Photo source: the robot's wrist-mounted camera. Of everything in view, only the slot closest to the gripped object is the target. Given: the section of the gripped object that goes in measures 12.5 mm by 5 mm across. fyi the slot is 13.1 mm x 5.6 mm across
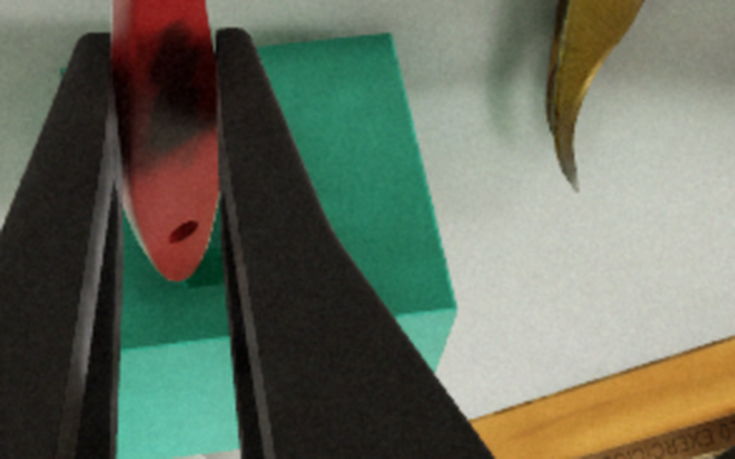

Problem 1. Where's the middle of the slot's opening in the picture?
(227, 265)
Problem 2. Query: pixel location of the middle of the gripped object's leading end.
(176, 267)
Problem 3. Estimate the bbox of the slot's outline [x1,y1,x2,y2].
[178, 241, 277, 289]
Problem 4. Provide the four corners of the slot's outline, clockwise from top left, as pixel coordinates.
(178, 252), (271, 241), (277, 277), (183, 289)
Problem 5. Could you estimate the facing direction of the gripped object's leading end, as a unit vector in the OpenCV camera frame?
[-0.02, 0.51, 0.86]
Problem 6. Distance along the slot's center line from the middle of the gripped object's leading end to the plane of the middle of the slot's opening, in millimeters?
2.1 mm
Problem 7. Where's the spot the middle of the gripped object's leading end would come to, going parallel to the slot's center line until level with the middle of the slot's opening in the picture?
(177, 273)
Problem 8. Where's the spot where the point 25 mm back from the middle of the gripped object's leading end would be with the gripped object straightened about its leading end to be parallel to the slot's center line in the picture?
(167, 176)
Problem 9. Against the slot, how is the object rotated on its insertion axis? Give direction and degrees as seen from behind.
Anticlockwise 24°
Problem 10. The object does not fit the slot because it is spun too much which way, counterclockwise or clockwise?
counterclockwise
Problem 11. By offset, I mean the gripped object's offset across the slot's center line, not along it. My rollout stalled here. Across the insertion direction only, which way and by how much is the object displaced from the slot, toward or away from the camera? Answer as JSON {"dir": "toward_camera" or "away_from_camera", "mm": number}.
{"dir": "toward_camera", "mm": 0.8}
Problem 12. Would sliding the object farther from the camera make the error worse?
No
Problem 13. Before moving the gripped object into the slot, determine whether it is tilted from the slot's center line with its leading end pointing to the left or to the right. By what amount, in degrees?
1° left
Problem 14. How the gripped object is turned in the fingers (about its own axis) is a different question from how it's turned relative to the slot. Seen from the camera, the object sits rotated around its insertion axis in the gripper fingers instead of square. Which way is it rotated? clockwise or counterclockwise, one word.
counterclockwise
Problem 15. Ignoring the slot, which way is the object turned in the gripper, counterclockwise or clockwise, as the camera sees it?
It's turned counterclockwise in the gripper.
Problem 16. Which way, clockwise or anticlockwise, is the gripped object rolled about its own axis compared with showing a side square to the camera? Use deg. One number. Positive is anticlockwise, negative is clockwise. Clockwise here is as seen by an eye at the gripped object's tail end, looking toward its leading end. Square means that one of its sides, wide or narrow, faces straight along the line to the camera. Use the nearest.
26
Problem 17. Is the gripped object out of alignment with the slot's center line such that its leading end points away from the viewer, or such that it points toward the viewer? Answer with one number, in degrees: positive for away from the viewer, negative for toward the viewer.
0
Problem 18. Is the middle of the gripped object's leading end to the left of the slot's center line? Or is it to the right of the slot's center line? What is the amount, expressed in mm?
7.0 mm left
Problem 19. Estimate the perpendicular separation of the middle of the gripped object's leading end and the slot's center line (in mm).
7.1
